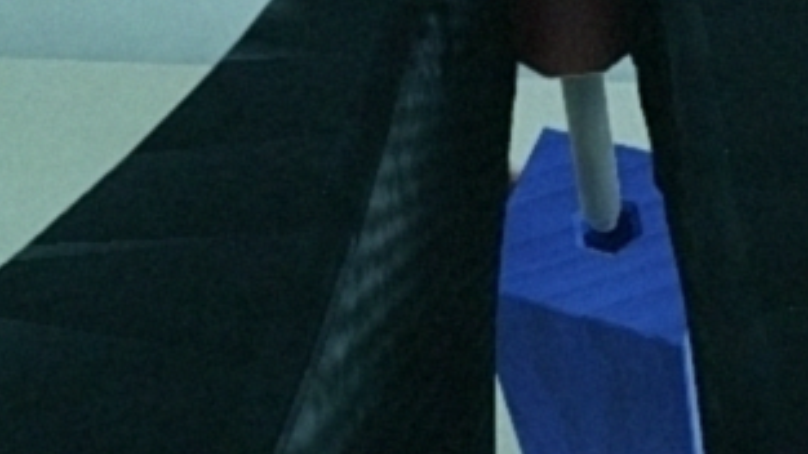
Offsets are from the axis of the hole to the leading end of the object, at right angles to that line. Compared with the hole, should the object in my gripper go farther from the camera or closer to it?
It should go farther from the camera.
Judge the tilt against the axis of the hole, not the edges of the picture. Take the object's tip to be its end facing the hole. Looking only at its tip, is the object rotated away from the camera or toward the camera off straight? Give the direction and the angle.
Toward the camera, 9°
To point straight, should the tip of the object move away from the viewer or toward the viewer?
away
